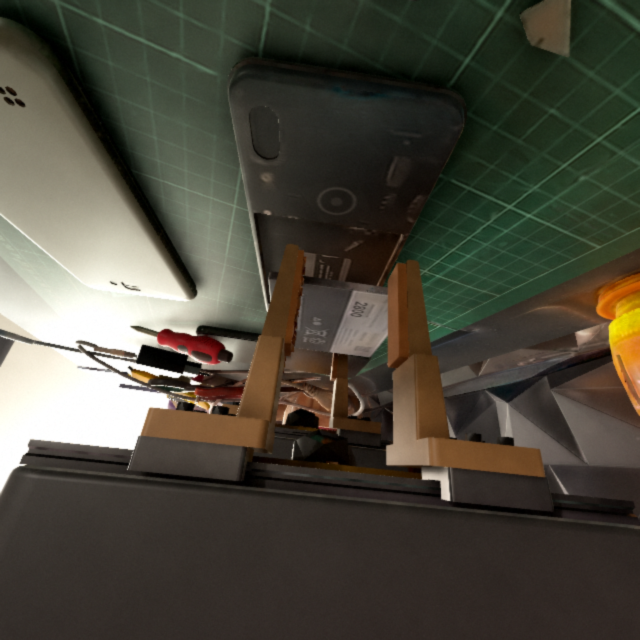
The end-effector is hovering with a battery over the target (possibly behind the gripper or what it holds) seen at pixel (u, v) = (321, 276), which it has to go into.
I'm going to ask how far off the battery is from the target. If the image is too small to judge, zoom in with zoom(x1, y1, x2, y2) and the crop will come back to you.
zoom(170, 130, 460, 420)
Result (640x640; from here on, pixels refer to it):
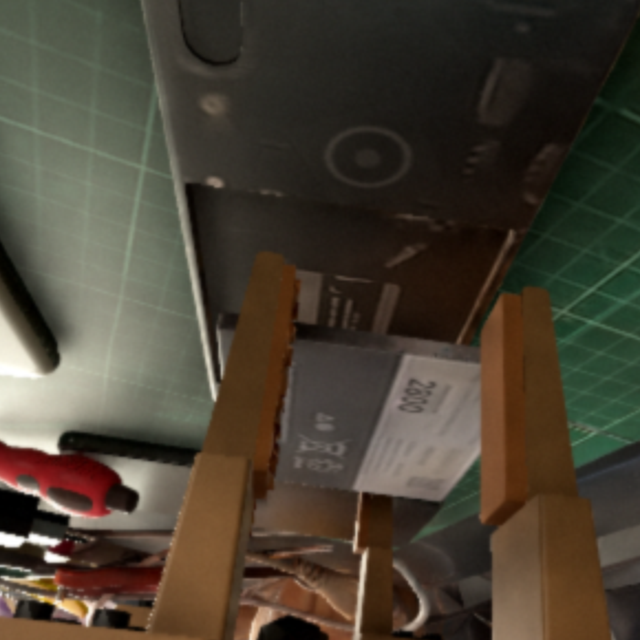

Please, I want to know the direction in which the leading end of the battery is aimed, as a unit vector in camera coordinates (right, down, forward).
[0.10, -0.90, 0.42]

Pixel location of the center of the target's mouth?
x=333, y=323

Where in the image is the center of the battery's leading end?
x=356, y=420

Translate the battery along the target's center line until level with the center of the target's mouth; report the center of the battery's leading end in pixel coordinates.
x=365, y=335

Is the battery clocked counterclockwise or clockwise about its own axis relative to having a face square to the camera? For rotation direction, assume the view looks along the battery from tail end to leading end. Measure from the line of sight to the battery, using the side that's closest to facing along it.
Clockwise

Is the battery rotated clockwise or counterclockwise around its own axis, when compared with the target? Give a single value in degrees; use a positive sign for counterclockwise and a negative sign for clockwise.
-1

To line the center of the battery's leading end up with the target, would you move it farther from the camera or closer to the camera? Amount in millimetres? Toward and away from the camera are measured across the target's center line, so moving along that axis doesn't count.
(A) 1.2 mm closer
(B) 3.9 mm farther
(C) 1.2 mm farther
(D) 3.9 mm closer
D

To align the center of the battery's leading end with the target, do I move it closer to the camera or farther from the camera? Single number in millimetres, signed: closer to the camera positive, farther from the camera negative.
+3.9

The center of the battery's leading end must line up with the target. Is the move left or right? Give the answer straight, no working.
Left

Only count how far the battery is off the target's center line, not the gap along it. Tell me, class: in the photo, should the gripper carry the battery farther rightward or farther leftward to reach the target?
It should carry it farther leftward.
